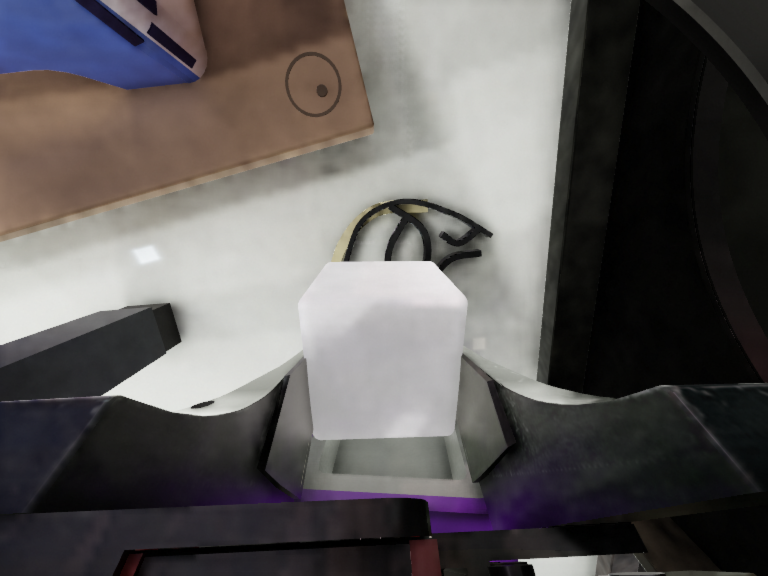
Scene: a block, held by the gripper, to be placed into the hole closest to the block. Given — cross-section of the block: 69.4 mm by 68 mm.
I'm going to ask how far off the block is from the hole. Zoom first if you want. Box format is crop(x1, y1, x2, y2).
crop(240, 170, 580, 510)
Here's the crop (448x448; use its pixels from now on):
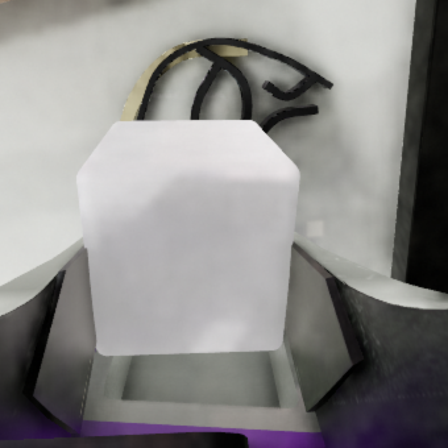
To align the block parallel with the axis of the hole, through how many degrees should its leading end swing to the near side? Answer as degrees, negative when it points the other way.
3.3
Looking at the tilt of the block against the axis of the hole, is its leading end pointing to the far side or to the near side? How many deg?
Far side, 3.3°
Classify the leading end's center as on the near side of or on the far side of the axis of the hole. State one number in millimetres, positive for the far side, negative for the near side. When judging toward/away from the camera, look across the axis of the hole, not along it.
5.7
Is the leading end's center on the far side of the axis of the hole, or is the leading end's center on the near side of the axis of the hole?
Far side
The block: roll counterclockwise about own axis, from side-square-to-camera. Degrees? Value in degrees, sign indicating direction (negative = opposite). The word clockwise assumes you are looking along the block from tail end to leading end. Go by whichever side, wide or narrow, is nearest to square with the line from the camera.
1.5
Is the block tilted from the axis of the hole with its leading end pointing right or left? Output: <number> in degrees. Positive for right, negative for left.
0.3
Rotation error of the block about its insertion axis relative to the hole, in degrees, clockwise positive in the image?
-5.0
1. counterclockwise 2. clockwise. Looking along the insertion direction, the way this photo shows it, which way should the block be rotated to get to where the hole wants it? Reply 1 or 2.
2
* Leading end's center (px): (187, 294)
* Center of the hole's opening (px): (201, 330)
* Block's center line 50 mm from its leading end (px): (186, 193)
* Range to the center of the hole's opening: 17.6 cm
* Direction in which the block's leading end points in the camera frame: [0.00, 0.95, 0.32]
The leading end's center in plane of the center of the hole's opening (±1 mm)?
No
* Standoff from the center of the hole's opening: 14.5 mm
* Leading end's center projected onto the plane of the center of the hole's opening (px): (187, 320)
